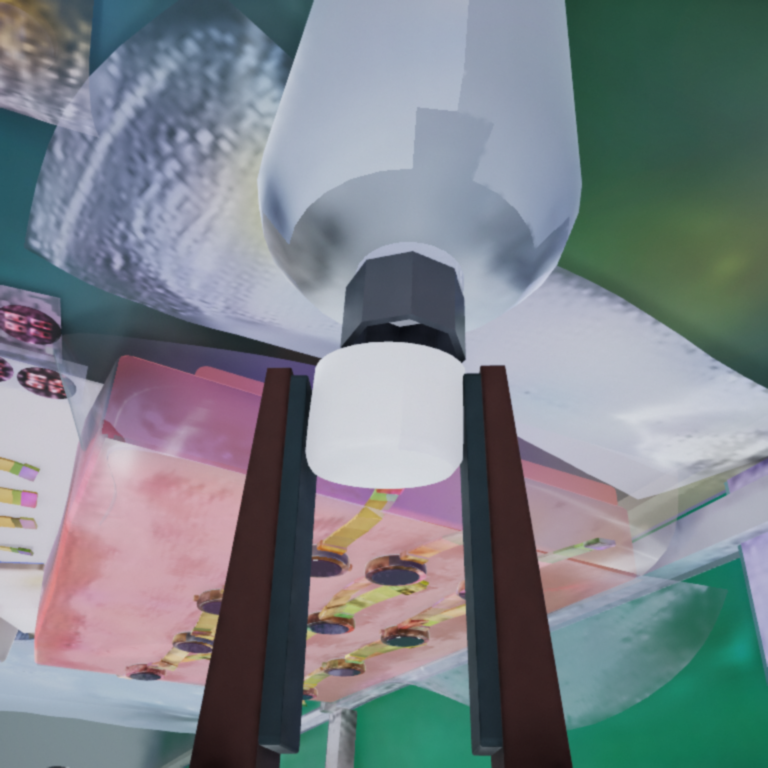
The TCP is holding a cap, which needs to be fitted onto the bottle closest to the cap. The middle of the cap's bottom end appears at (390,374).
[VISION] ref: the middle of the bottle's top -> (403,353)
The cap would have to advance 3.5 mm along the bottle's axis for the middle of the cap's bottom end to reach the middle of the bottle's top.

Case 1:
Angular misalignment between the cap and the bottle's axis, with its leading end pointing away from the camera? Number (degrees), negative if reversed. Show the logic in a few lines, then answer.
Leading end at (390,374)
10 mm back along its center line: (389,425)
If it were straight, that would be at (387,420)
The difference has a component of 5.4 px further from the camera
At about 2.85 px/mm, that's 5.4 / 2.85 = 1.9 mm
Its back end leans asin(1.9 / 10) = 11° that way, so its leading end points nearer to the camera
=> -11
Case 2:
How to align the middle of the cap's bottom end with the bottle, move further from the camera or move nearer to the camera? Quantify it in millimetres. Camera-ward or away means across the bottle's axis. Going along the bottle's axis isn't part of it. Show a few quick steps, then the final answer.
Leading end at (390,374), bottle at (403,353)
Gap along the axis ≈ 3.5 mm
Pushed straight on, it lands at (390,359)
Its miss has a component of 6.4 px further from the camera
Scale that way ≈ 3.13 px/mm
Offset = 6.4 / 3.13 = 2.0 mm
=> 2.0 mm nearer
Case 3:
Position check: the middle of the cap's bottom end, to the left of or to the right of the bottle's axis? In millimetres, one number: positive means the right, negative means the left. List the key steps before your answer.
Leading end at (390,374), bottle at (403,353)
Gap along the axis ≈ 3.5 mm
Pushed straight on, it lands at (390,359)
Its miss has a component of 12.9 px to the left
Scale that way ≈ 5.32 px/mm
Offset = 12.9 / 5.32 = 2.4 mm
=> -2.4
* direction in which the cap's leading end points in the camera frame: [0.02, -0.92, 0.39]
